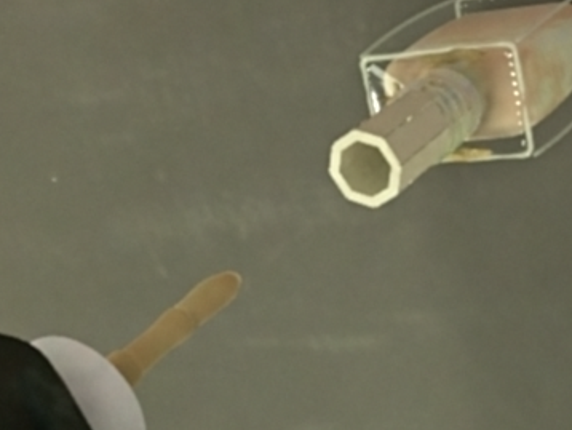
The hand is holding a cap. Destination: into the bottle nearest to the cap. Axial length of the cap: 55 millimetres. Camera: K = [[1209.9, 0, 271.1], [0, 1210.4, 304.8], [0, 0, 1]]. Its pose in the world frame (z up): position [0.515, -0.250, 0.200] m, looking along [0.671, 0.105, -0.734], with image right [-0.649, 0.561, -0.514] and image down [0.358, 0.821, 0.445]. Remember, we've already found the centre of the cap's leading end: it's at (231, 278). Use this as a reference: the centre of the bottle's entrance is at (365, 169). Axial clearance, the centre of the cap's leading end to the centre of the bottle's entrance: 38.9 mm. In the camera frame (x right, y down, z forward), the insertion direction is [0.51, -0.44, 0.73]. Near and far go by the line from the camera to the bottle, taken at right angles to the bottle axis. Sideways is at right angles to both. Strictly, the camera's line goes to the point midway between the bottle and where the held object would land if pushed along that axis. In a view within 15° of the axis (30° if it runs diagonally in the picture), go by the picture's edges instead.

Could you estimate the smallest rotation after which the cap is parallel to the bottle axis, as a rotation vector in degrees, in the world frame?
[1, 0, 0]
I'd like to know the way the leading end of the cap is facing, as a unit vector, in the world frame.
[0.01, -0.02, -1.00]
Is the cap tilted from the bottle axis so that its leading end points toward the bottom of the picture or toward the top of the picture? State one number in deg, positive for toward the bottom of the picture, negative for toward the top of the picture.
-1
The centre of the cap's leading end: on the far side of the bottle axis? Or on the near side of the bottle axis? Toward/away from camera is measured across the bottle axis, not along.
Near side
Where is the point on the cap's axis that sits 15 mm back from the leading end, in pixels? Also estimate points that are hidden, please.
(154, 343)
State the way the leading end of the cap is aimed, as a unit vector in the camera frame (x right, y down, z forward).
[0.50, -0.46, 0.74]
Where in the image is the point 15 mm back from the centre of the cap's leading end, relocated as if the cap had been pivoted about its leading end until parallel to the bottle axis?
(152, 342)
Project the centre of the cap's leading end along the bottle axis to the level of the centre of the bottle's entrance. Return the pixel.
(388, 153)
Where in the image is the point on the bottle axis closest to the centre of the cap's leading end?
(207, 294)
